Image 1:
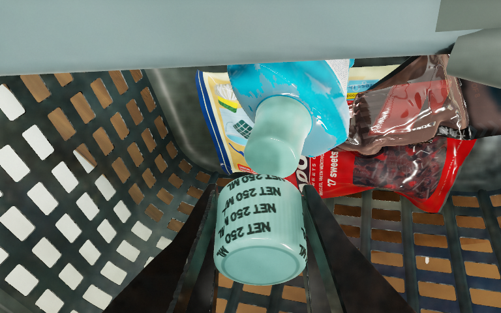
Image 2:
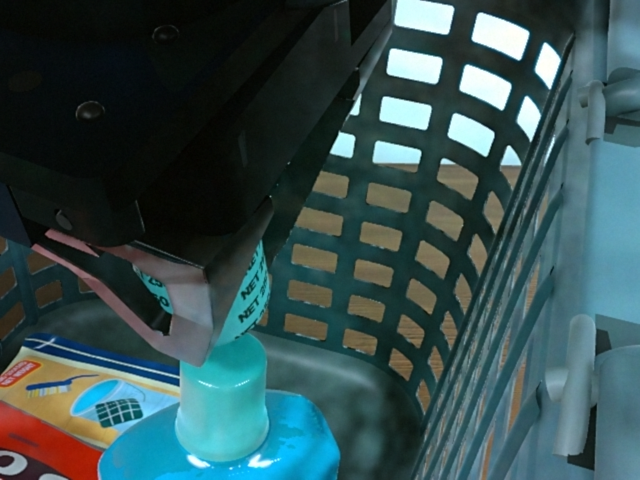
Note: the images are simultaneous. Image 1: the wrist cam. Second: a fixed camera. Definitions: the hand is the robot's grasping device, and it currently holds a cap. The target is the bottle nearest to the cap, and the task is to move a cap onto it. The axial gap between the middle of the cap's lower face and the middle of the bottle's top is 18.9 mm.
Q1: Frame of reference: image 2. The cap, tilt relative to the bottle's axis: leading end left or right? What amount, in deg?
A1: 8° right
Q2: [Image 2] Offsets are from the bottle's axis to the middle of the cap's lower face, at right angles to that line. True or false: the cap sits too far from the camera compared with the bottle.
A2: True
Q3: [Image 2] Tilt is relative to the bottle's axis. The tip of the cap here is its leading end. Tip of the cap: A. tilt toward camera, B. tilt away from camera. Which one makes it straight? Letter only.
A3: A
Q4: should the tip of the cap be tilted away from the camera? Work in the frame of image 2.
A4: no
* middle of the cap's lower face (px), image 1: (260, 200)
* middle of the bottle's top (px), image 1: (270, 160)
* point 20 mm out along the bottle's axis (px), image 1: (258, 194)
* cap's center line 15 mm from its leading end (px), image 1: (260, 232)
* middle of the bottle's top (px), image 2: (223, 354)
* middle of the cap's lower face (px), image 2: (208, 298)
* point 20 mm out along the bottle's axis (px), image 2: (224, 301)
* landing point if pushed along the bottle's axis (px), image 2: (208, 349)
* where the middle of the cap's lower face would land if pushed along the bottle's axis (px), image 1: (270, 168)
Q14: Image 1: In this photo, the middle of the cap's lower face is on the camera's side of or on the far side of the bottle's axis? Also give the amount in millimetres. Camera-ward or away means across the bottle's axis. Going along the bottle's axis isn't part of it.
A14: 5 mm to the far side
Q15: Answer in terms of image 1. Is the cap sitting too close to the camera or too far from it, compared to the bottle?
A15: Too far
